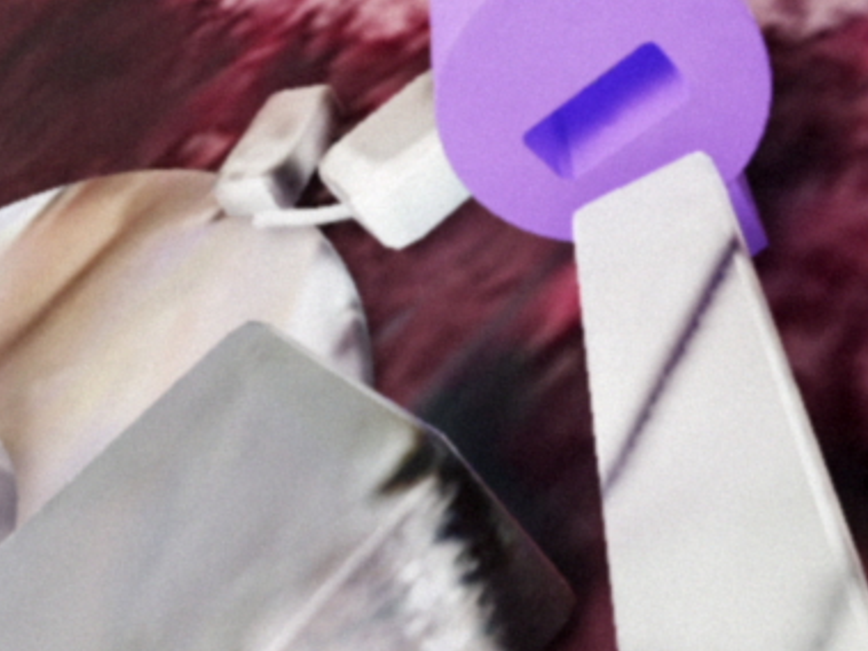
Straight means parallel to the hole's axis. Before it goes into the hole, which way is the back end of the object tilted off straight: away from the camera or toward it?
The back end is tilted 12° toward the camera.
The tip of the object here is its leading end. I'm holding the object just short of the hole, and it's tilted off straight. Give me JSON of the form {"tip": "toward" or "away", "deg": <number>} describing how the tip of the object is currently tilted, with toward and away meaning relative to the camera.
{"tip": "away", "deg": 12}
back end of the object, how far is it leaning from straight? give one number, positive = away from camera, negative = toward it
-12°
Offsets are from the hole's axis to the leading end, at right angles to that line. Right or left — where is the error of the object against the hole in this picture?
Right
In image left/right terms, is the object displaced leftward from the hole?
No
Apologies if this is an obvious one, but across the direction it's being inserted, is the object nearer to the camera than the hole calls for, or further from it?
further
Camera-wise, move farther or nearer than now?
Nearer
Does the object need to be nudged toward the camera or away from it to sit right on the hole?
Toward it
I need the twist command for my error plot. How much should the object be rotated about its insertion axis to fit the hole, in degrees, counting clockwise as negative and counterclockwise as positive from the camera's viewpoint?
12°
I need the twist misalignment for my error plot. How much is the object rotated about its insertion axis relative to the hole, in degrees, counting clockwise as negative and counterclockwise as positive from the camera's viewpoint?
-12°
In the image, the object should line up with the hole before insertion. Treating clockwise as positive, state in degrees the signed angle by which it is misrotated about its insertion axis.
+12°
